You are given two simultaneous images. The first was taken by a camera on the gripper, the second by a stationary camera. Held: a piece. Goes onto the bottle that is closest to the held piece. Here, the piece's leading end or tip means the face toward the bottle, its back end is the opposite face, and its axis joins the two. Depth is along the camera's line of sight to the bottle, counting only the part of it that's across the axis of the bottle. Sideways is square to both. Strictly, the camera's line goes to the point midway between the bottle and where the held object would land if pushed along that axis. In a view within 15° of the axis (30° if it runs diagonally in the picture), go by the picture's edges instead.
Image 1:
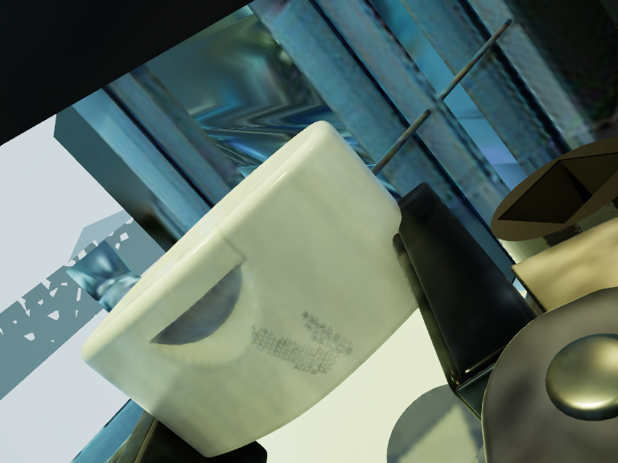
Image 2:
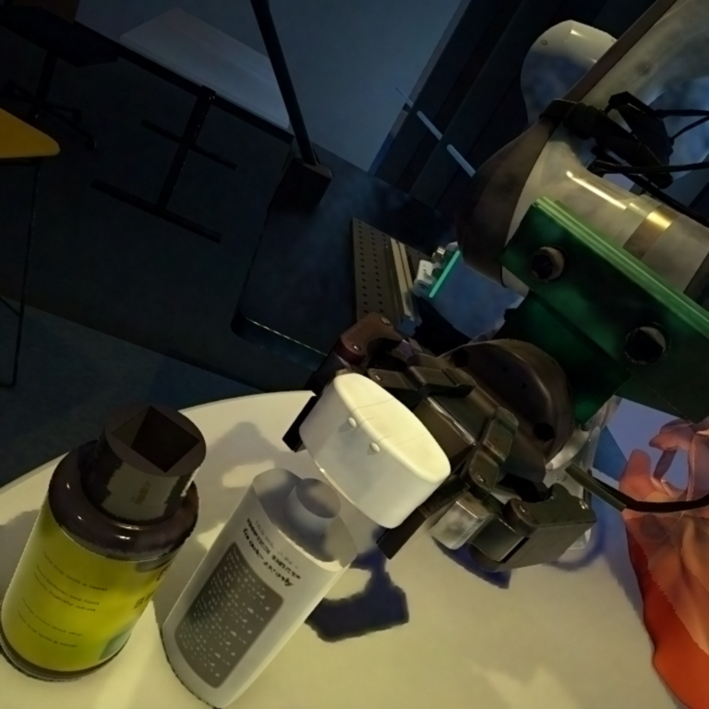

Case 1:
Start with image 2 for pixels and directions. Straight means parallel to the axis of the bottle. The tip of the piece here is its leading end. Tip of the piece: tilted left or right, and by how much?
Left by 2°
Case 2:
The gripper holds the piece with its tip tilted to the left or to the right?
The tip is tilted to the left.
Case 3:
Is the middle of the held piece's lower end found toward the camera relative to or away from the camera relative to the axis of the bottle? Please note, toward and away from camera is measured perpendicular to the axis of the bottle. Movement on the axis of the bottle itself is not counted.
Toward
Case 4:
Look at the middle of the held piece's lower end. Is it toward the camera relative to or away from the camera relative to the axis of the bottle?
Toward
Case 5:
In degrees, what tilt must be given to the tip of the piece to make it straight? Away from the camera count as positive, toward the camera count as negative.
+4°
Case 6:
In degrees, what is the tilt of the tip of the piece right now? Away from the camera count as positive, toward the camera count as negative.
-4°
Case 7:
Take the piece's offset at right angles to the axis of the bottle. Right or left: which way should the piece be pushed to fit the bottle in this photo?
It should be pushed to the left.
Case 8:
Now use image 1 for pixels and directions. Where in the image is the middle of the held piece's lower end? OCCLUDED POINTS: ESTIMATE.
x=311, y=340
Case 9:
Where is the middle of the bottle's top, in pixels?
x=433, y=431
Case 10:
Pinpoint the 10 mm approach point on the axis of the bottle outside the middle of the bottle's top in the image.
x=391, y=385
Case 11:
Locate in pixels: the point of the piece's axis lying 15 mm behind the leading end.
x=240, y=272
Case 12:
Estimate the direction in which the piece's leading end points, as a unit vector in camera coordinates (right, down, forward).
[0.67, 0.70, 0.24]
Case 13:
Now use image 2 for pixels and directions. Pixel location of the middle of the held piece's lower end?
x=354, y=470
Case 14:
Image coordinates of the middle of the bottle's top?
x=318, y=497
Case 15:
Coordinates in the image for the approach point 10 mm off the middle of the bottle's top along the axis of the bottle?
x=332, y=478
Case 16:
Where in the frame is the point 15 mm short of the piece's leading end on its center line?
x=379, y=439
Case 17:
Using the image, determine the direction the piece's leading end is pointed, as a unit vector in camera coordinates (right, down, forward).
[-0.54, 0.74, 0.39]
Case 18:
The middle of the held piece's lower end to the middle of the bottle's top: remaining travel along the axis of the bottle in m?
0.0216 m
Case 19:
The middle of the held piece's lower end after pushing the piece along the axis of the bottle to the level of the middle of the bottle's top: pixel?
x=323, y=512
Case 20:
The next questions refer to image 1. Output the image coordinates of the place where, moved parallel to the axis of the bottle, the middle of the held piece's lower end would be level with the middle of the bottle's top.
x=400, y=434
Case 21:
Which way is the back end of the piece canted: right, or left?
It's canted left.
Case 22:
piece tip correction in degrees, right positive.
-3
